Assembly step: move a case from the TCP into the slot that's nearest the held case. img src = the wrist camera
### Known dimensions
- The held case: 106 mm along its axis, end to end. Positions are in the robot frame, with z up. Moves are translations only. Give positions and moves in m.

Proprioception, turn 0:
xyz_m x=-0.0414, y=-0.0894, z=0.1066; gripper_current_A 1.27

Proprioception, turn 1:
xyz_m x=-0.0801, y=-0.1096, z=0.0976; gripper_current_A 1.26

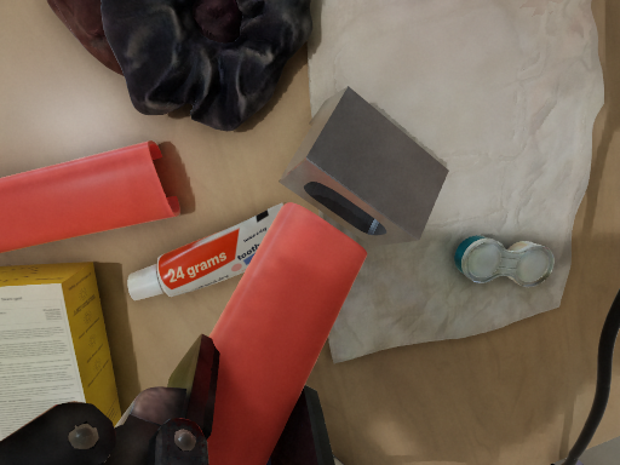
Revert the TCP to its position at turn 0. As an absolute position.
x=-0.0414, y=-0.0894, z=0.1066
